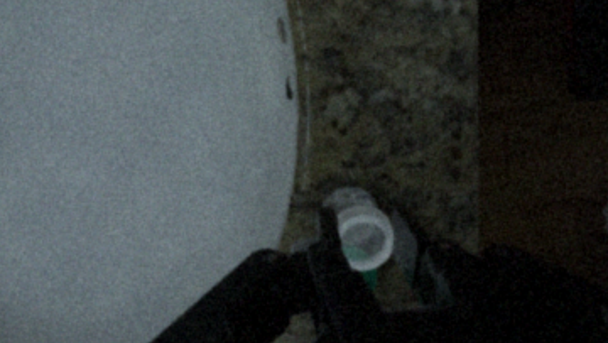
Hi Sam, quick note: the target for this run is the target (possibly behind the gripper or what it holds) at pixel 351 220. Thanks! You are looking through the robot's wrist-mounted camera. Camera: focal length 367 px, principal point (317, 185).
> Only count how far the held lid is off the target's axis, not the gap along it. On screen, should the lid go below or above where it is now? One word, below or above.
above
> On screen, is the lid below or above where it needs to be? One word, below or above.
below
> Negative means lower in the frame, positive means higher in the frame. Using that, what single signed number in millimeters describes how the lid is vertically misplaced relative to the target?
-5 mm
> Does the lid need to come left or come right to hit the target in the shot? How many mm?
Left, 2 mm
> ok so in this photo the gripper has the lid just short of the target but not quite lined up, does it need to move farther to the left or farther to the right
farther to the left
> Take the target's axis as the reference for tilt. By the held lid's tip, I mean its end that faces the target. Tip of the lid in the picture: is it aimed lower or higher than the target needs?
higher
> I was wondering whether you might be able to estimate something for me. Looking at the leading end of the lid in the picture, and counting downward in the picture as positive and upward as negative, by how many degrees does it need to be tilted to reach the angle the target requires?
+6°
